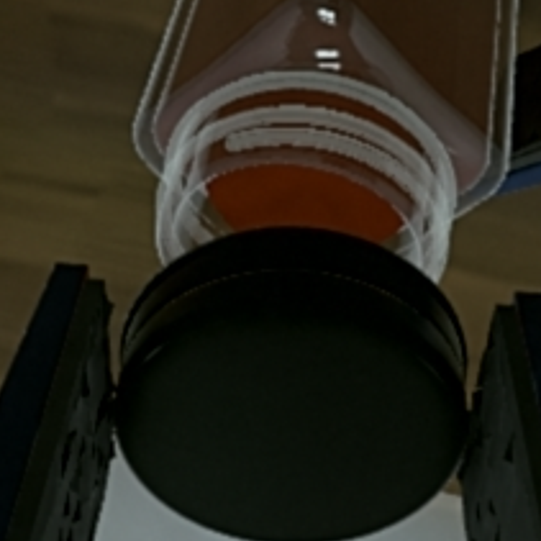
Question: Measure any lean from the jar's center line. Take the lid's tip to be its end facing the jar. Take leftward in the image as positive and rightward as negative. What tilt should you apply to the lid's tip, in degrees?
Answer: -5°
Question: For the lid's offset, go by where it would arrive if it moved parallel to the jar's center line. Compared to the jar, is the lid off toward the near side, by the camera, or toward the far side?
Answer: Toward the far side, 2.3 mm.
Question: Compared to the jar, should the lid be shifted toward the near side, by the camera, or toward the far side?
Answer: Toward the near side, 2.3 mm.
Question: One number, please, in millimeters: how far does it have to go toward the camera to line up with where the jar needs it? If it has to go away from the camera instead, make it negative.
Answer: +2.3 mm
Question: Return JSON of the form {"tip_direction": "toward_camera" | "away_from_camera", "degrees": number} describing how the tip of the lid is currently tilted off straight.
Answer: {"tip_direction": "away_from_camera", "degrees": 11}
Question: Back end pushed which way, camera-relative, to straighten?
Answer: Away from the camera.
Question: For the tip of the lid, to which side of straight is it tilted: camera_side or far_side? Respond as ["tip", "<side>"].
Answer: ["tip", "far_side"]
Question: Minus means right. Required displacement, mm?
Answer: 2.3 mm
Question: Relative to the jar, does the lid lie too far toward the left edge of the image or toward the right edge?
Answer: It lies too far toward the right edge.
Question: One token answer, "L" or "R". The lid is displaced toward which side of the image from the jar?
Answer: R
